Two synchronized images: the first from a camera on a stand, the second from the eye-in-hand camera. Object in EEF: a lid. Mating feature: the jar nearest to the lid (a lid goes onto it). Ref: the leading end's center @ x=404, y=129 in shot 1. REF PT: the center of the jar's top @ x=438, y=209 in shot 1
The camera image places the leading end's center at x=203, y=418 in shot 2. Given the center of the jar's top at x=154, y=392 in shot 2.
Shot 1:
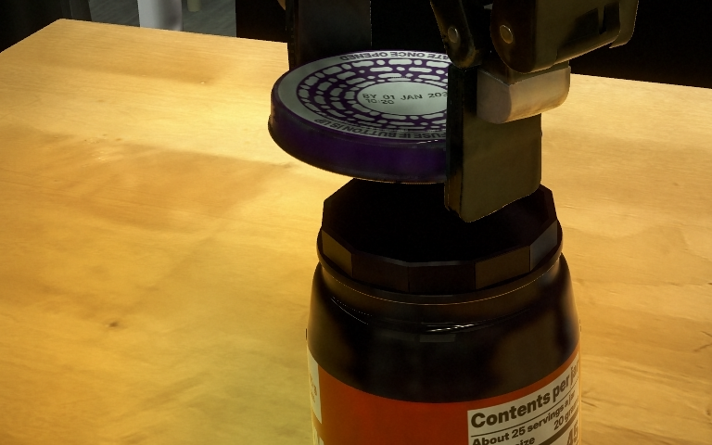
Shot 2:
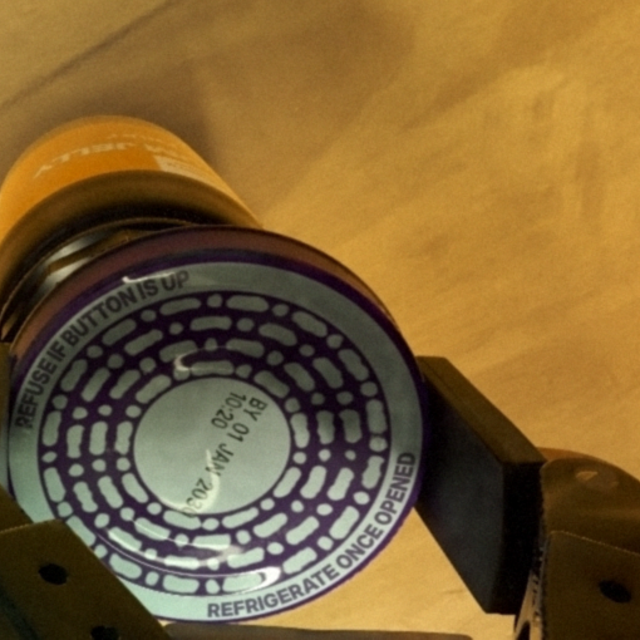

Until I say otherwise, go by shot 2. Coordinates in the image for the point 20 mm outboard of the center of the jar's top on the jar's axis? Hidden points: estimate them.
x=169, y=444
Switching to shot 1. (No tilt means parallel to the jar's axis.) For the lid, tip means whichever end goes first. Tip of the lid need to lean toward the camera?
No
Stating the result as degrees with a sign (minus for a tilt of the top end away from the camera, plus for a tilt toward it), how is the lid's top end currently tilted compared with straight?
-2.2°
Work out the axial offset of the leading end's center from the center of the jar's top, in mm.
21.6 mm
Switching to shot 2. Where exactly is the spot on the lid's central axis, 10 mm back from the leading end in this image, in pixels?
x=213, y=454
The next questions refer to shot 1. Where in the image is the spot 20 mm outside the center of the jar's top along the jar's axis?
x=435, y=136
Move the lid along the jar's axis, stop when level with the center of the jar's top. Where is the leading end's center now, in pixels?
x=408, y=208
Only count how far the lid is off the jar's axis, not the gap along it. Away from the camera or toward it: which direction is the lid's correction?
Toward the camera.
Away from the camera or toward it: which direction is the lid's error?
Away from the camera.
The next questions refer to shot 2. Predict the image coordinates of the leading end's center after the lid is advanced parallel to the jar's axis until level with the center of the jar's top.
x=183, y=365
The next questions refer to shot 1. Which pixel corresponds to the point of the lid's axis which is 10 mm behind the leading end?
x=406, y=90
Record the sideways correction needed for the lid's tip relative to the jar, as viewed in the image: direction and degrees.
Right, 5.1°
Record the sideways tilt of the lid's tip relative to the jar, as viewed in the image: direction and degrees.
Left, 5.1°
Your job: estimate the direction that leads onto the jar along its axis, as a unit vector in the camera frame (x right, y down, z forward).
[0.06, 0.89, 0.46]
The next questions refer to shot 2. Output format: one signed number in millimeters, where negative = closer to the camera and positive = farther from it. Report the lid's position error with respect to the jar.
-3.4
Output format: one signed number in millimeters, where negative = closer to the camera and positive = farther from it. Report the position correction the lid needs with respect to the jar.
3.4
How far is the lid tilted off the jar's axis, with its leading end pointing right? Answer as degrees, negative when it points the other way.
+2.8
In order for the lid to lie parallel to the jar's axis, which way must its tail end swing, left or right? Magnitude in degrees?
Right, 2.8°
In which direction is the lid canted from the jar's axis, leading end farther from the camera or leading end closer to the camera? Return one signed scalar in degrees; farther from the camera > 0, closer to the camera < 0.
-4.8
